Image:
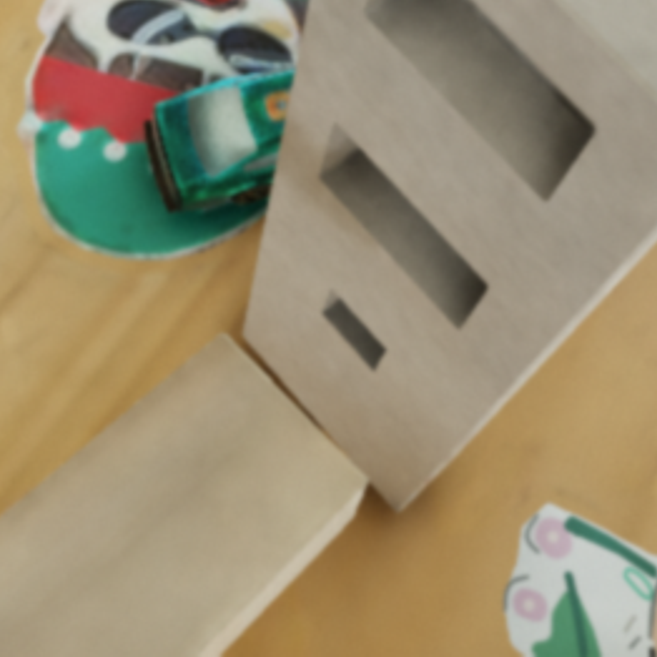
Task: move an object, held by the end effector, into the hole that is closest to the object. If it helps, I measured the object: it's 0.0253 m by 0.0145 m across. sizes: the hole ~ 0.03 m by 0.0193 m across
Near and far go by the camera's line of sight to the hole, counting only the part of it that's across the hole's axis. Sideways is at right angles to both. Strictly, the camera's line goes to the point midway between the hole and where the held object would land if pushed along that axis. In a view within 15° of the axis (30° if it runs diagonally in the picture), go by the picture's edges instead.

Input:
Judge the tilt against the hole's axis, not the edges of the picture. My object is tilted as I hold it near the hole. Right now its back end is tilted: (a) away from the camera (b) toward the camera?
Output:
b
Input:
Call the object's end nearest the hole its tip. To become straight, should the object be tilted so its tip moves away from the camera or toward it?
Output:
It should be tilted so its tip moves toward the camera.
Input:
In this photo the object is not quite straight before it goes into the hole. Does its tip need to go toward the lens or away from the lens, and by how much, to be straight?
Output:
Toward the lens, 5°
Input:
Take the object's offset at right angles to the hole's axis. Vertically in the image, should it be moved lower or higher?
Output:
Higher
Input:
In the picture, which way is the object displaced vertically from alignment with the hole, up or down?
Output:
Down
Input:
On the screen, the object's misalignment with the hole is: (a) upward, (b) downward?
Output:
(b) downward
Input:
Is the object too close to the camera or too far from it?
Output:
Too close
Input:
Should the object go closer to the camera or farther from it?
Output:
Farther
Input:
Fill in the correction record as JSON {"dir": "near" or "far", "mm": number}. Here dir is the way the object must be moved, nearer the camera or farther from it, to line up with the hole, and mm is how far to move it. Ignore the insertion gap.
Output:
{"dir": "far", "mm": 2.6}
